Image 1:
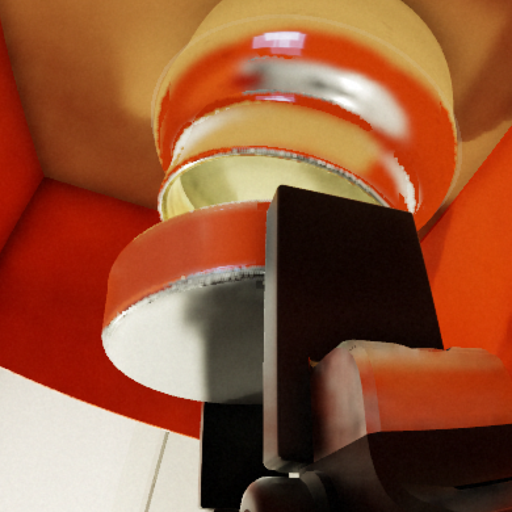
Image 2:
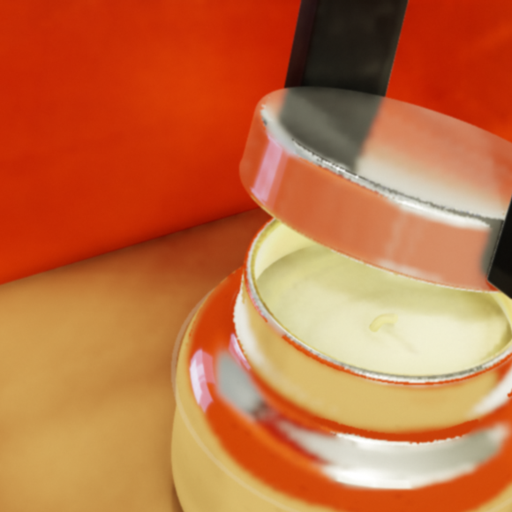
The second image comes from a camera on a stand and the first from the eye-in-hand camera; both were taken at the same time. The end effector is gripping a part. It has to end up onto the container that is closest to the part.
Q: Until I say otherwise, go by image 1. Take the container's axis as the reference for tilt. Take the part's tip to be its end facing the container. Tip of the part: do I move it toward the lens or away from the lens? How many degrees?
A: Toward the lens, 6°
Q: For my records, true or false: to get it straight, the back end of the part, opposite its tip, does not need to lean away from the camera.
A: False
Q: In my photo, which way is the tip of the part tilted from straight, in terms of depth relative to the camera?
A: Away from the camera
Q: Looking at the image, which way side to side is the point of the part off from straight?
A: Left
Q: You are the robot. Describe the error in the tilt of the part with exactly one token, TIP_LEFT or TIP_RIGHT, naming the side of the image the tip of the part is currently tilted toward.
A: TIP_LEFT
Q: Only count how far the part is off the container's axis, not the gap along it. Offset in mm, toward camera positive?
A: 0.8 mm
